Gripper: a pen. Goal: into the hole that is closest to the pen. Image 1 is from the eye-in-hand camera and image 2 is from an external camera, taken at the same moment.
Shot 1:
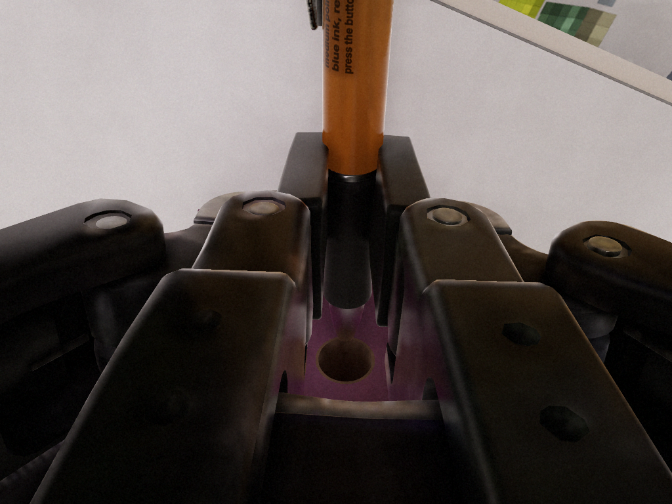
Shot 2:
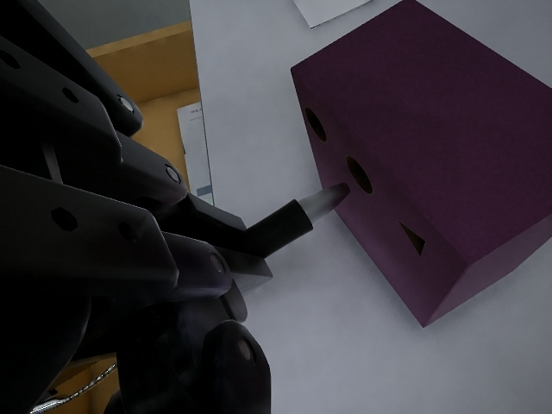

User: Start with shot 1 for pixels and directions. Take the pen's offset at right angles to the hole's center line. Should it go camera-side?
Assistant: Yes.

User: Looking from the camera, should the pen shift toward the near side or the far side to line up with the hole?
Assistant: Near side

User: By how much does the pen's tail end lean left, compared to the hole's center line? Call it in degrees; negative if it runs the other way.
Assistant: 0
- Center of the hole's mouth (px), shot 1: (345, 359)
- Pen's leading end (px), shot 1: (345, 337)
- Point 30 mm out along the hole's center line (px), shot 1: (348, 275)
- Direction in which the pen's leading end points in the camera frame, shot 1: [-0.01, 0.76, 0.65]
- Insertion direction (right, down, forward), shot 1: [-0.01, 0.76, 0.65]
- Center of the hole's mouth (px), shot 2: (359, 175)
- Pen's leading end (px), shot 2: (347, 186)
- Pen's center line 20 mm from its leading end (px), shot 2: (296, 218)
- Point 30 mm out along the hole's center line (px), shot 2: (279, 224)
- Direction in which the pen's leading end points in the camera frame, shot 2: [0.85, -0.52, 0.04]
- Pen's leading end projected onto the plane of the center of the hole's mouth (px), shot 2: (358, 180)
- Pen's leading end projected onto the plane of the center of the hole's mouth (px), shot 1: (345, 347)
